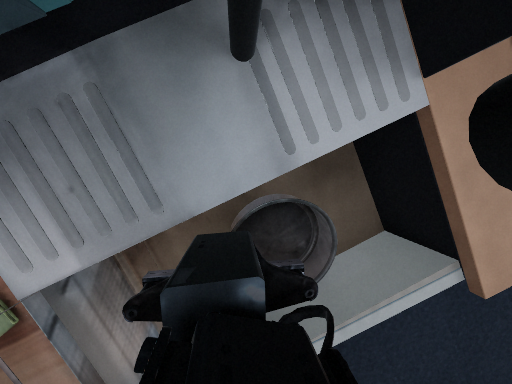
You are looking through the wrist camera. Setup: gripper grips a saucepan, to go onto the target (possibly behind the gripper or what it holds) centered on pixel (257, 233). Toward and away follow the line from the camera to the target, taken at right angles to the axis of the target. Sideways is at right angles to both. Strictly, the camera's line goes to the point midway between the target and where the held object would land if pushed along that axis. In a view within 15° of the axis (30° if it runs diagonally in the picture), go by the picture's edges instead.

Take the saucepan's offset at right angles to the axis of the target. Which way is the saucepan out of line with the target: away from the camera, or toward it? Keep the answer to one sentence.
It is out of line toward the camera.
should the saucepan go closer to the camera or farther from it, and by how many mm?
farther from the camera, 12 mm
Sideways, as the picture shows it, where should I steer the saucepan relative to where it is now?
Further left
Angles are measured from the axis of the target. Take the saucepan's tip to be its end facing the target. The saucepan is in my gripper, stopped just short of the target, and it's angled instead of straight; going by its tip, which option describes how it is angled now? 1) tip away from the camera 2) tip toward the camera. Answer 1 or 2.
2
